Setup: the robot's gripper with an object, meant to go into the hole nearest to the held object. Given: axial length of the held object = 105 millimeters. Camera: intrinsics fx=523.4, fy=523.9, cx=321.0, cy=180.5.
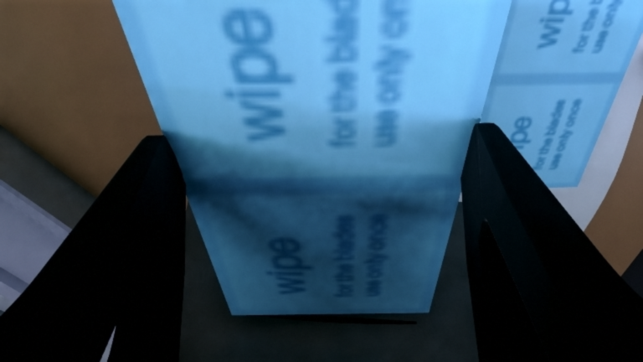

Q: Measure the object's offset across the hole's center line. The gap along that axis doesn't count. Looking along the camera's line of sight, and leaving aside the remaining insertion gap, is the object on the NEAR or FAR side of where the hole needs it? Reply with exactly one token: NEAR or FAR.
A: NEAR
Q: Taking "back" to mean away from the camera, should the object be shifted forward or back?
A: back
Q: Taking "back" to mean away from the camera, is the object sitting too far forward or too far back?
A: too far forward
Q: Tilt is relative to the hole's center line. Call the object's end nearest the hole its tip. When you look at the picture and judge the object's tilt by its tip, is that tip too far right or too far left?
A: The tip is too far right.
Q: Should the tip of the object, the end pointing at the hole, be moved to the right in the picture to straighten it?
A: No
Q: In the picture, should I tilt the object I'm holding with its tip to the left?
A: Yes
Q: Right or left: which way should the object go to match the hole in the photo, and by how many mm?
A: Left, 0.8 mm
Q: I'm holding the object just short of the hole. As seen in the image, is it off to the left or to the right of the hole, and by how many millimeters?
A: To the right, 0.8 mm
